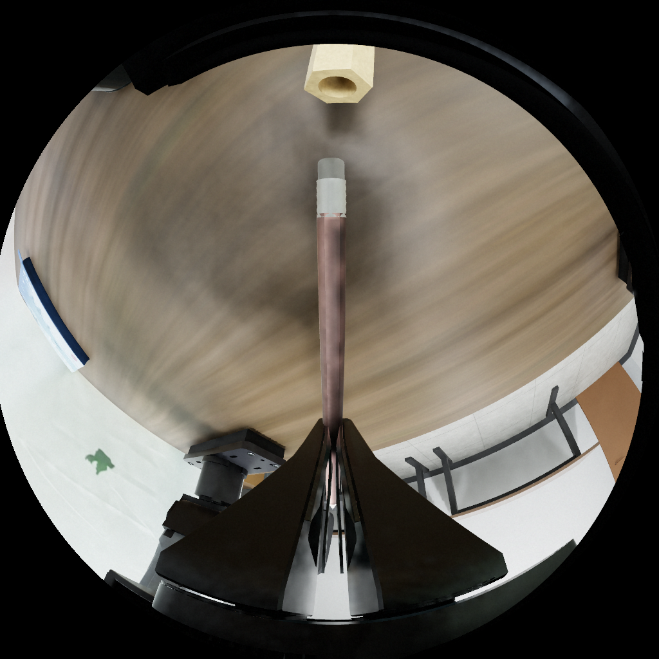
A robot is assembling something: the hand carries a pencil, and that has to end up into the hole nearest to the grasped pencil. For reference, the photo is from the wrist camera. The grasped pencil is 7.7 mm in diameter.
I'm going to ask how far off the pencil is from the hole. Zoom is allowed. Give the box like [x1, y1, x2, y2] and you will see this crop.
[200, 60, 430, 290]
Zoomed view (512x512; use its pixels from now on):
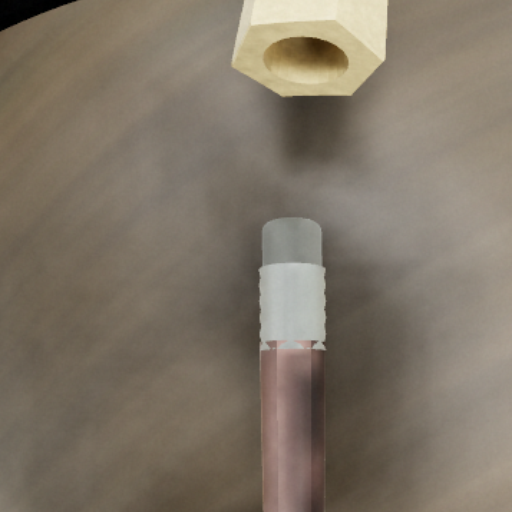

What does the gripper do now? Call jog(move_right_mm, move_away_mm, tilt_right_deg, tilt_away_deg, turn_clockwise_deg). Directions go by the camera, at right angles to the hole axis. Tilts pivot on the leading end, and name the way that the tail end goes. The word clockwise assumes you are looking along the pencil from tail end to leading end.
jog(-0.6, 0.1, -6, -6, 0)

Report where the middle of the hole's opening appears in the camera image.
(305, 61)

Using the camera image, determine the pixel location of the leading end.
(291, 223)

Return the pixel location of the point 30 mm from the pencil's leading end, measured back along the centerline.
(293, 464)

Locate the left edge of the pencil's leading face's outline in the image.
(261, 223)

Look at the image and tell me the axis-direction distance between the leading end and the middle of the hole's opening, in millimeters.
27 mm

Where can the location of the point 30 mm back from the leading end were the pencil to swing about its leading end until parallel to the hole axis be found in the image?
(268, 466)

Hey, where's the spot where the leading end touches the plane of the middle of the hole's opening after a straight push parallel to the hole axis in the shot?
(310, 61)

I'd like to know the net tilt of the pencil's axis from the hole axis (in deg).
9 deg
